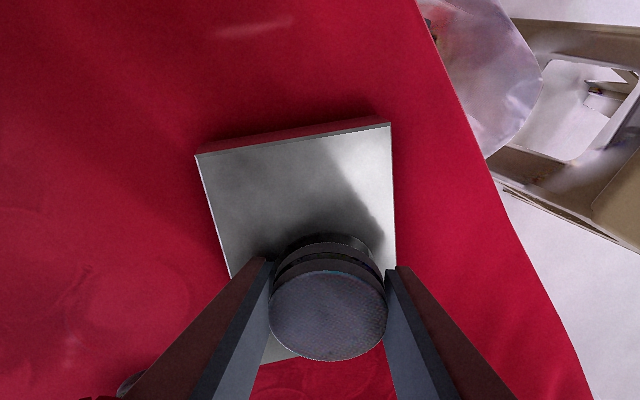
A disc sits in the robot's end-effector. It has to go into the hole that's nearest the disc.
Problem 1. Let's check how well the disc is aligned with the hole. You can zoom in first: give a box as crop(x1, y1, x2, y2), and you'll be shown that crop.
crop(220, 180, 410, 370)
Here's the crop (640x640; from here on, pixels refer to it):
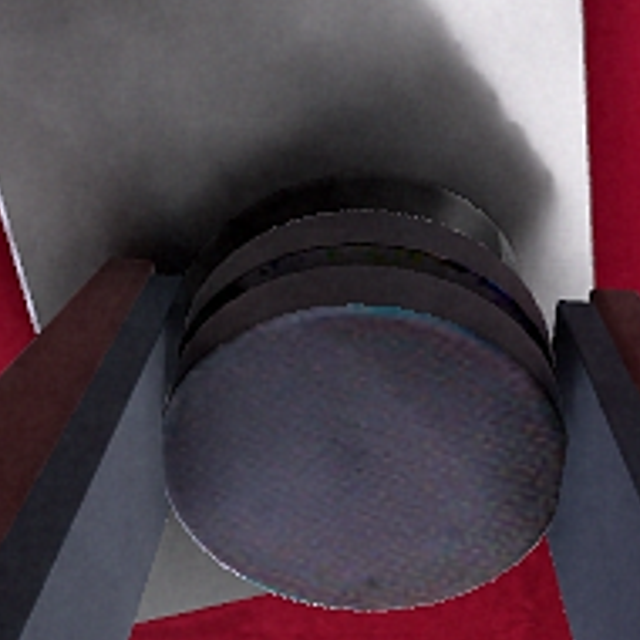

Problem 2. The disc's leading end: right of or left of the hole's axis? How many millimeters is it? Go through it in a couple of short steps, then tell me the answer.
Leading end at (365, 362), hole at (349, 332)
Gap along the axis ≈ 5.7 mm
Pushed straight in, it lands at (354, 324)
Its miss has a component of 6.4 px right
Scale that way ≈ 10.65 px/mm
Offset = 6.4 / 10.65 = 0.6 mm
=> 0.6 mm right

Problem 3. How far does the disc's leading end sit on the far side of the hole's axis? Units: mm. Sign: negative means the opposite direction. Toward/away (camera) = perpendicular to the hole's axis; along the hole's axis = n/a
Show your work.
Leading end at (365, 362), hole at (349, 332)
Gap along the axis ≈ 5.7 mm
Pushed straight in, it lands at (354, 324)
Its miss has a component of 5.6 px towards the camera
Scale that way ≈ 8.6 px/mm
Offset = 5.6 / 8.6 = 0.7 mm
=> -0.7

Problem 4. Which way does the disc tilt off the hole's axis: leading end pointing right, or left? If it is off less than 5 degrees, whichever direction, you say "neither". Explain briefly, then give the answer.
Leading end at (365, 362)
10 mm back along its center line: (362, 444)
If it were straight, that would be at (388, 439)
The difference has a component of 25.9 px left
At about 12.23 px/mm, that's 25.9 / 12.23 = 2.1 mm
Its rear end leans asin(2.1 / 10) = 12° that way, so its leading end points right
=> Right

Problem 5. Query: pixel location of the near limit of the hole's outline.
(306, 180)

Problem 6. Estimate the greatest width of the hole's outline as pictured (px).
364

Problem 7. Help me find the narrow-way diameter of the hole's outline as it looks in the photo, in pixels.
293

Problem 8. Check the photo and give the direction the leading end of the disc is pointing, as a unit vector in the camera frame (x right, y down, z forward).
[0.05, -0.44, 0.89]

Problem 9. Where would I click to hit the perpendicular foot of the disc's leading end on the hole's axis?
(360, 370)
